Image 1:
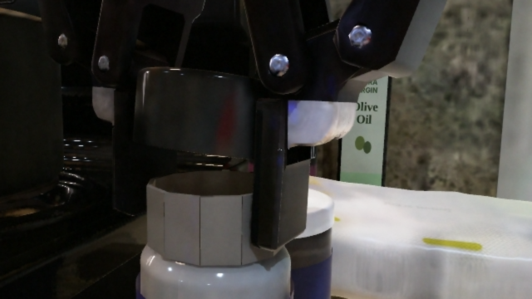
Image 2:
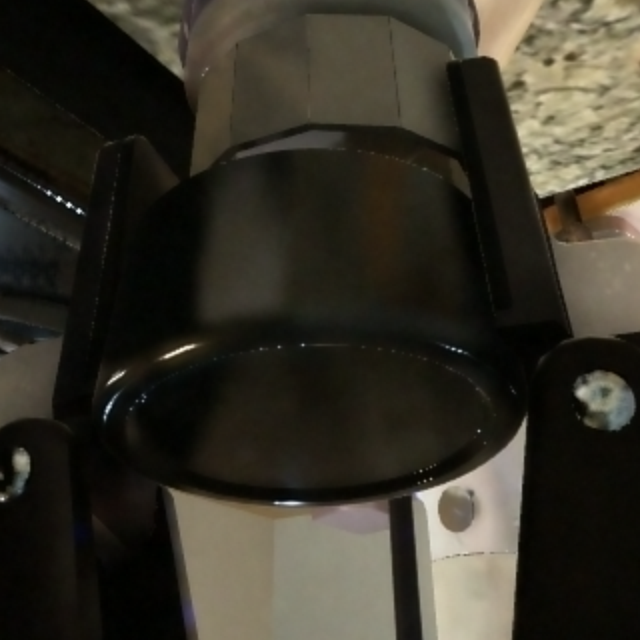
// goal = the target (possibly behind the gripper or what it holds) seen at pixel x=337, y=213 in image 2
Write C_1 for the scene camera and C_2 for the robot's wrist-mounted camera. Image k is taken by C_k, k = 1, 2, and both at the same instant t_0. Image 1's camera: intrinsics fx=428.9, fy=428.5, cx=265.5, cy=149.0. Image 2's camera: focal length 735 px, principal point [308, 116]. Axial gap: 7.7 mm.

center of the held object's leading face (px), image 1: [212, 153]
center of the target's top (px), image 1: [217, 181]
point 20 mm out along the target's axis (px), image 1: [218, 111]
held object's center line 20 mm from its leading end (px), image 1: [218, 84]
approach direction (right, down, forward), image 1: [-0.02, 0.99, 0.12]
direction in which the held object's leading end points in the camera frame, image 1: [-0.10, 1.00, 0.02]
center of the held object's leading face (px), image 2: [313, 265]
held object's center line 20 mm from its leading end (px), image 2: [312, 426]
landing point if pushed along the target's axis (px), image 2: [313, 211]
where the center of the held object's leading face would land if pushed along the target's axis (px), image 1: [212, 179]
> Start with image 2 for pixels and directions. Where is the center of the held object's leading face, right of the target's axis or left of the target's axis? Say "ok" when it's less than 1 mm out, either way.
left
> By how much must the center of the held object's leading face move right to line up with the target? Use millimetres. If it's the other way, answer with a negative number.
3.2
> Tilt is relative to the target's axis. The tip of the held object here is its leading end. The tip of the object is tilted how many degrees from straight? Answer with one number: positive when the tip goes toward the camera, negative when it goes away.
-7°
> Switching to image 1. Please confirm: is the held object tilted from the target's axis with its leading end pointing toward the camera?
yes
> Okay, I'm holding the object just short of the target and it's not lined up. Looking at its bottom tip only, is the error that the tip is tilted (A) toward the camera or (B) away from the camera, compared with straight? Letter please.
A
